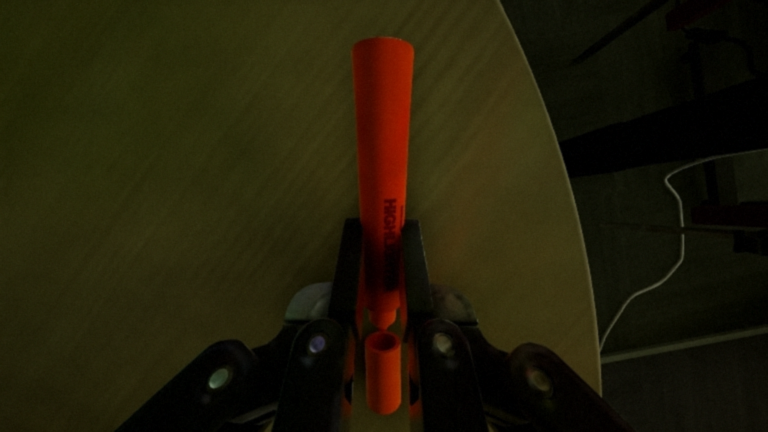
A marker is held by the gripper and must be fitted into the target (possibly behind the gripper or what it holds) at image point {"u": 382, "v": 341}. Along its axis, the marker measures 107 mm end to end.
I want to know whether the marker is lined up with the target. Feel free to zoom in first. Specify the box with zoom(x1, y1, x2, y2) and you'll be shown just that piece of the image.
zoom(310, 240, 440, 370)
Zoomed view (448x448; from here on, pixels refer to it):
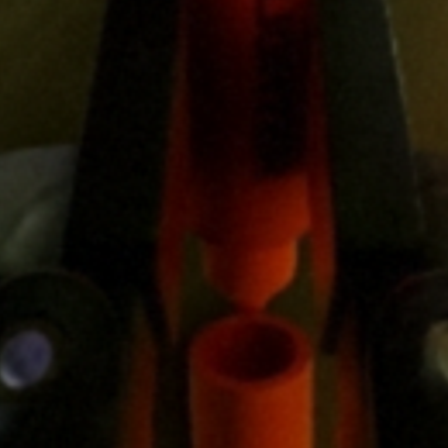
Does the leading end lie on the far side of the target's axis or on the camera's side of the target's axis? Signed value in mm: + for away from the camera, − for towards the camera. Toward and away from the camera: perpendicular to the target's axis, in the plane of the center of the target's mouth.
0.4
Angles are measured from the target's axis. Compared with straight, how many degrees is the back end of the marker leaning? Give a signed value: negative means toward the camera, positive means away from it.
-15°
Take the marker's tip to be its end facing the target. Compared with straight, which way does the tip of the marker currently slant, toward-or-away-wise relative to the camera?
Away from the camera
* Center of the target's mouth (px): (250, 349)
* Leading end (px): (248, 318)
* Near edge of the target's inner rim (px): (250, 381)
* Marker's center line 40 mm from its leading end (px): (249, 43)
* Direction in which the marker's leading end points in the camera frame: [0.00, 0.95, 0.32]
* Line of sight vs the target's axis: 57 deg
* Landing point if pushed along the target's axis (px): (249, 347)
